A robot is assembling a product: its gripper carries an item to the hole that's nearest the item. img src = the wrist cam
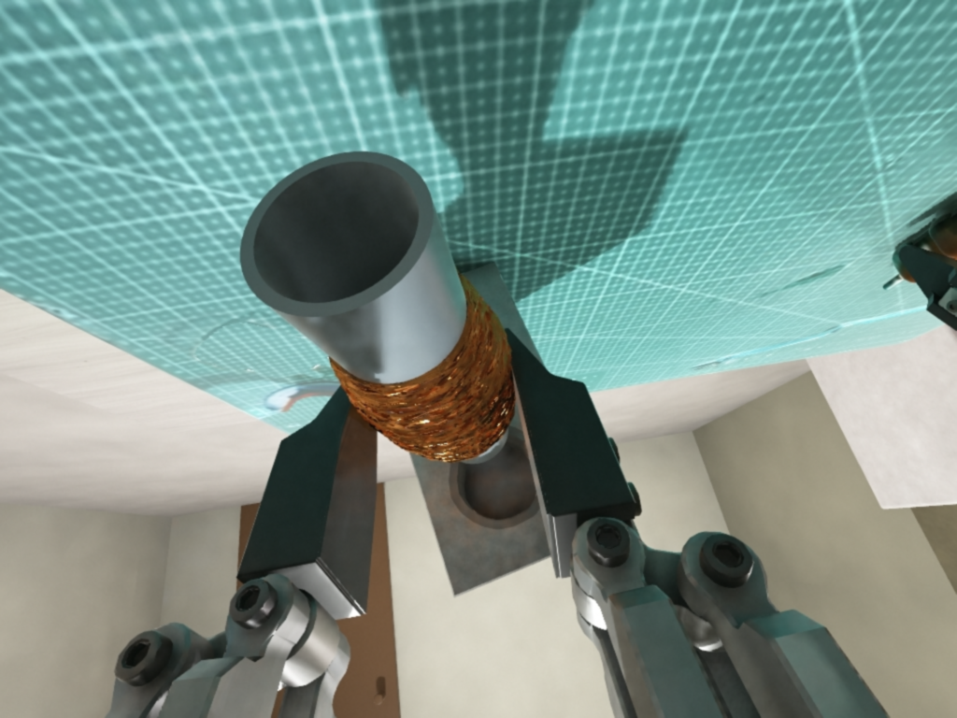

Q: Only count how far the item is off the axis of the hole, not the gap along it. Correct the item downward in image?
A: Yes
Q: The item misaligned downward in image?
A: No
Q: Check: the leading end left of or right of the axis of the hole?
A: left
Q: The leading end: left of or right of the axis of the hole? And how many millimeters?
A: 8.3 mm left
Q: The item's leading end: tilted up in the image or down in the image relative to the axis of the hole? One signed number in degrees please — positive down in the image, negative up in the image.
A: 0
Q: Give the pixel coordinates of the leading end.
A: (473, 428)
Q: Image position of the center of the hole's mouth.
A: (498, 474)
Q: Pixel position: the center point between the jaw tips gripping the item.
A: (439, 349)
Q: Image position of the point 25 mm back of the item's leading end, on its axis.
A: (460, 409)
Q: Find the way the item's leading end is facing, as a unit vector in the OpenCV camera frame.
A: [0.14, 0.38, 0.91]
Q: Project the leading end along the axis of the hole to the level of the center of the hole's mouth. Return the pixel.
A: (475, 432)
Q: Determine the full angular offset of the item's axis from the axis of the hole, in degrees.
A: 4
